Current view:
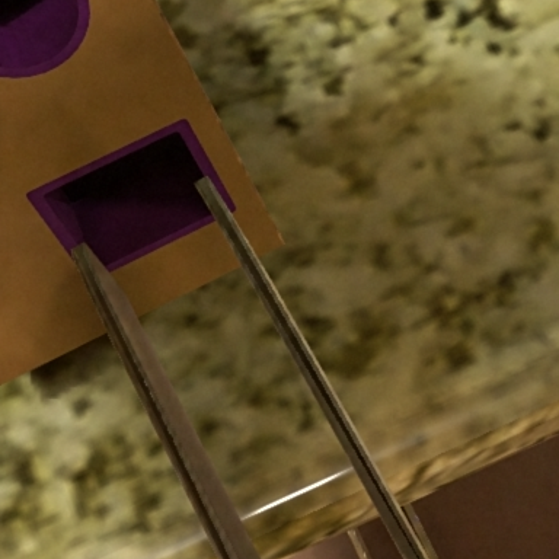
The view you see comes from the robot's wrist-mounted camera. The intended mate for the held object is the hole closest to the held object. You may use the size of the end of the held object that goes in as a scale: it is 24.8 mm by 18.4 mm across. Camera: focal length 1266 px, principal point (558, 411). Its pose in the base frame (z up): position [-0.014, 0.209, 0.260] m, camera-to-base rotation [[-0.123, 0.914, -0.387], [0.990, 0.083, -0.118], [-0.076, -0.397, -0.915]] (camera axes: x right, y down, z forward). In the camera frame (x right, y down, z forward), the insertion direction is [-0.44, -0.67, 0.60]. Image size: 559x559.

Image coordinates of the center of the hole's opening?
(136, 202)
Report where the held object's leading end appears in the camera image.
(158, 239)
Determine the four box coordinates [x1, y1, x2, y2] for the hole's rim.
[41, 130, 223, 270]
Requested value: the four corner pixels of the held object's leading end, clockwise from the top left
(67, 246), (205, 171), (242, 232), (114, 303)
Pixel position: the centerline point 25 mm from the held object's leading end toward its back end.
(214, 343)
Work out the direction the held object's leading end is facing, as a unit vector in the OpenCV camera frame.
[-0.50, -0.72, 0.48]
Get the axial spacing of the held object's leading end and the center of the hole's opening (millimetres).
24.4
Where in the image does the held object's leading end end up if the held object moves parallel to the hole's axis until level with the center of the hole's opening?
(124, 158)
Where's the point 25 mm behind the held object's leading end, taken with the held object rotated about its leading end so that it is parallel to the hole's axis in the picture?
(198, 334)
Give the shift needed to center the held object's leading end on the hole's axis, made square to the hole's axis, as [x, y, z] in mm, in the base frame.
[3.3, -0.6, -9.0]
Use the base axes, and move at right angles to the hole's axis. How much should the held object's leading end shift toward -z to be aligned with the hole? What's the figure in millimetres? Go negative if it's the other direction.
+9.0
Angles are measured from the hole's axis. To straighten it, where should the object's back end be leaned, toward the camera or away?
It should be leaned toward the camera.
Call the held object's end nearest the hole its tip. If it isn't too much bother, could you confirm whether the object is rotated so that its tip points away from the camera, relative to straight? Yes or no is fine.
No
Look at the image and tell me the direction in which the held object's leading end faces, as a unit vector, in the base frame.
[-0.78, -0.61, -0.12]
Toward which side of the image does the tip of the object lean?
Left
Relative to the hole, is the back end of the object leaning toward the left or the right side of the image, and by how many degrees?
Toward the right side, 4 degrees
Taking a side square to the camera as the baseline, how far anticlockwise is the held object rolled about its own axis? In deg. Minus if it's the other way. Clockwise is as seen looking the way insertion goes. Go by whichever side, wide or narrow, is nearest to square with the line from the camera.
+5
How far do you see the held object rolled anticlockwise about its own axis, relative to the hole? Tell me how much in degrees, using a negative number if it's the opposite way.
+1
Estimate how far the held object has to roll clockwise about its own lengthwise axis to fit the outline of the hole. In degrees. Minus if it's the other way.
+1
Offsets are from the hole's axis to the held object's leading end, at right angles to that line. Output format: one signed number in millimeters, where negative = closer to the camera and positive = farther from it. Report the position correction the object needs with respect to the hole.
9.5
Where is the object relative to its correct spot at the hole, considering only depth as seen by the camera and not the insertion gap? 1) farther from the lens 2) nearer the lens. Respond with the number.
2
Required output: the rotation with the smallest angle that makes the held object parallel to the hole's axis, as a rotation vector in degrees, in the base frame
[5, -6, -3]
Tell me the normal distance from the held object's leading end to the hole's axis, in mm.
9.6
